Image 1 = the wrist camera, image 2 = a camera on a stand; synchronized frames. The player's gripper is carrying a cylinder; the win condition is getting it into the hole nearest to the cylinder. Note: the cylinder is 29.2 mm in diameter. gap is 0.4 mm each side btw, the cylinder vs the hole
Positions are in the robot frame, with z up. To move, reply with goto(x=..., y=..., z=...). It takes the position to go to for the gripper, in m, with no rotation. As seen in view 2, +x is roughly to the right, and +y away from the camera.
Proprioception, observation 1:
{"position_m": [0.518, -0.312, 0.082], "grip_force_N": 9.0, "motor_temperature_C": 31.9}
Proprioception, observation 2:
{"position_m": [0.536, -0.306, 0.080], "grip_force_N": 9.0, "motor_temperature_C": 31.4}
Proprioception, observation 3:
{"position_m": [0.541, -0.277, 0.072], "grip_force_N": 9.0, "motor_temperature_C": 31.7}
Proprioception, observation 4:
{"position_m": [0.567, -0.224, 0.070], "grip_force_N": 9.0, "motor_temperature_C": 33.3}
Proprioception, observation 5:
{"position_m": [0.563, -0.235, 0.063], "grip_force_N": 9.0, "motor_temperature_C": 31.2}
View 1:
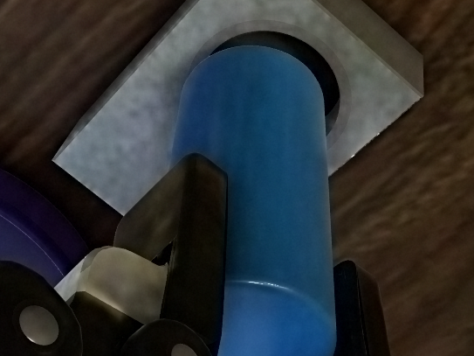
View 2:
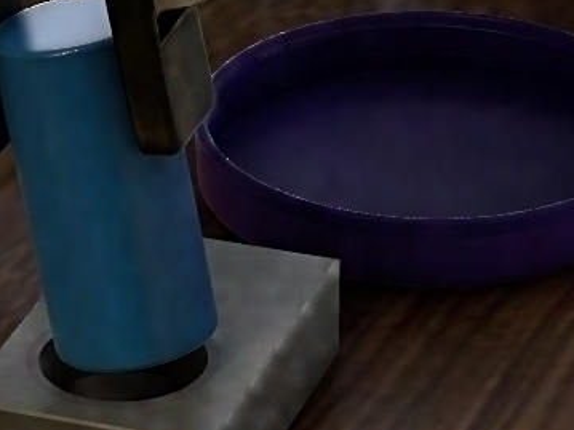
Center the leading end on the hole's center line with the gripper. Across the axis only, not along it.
goto(x=0.560, y=-0.235, z=0.063)
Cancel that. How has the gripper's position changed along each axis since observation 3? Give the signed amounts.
[0.022, 0.042, -0.009]
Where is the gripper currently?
[0.563, -0.235, 0.063]
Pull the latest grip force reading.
9.0 N
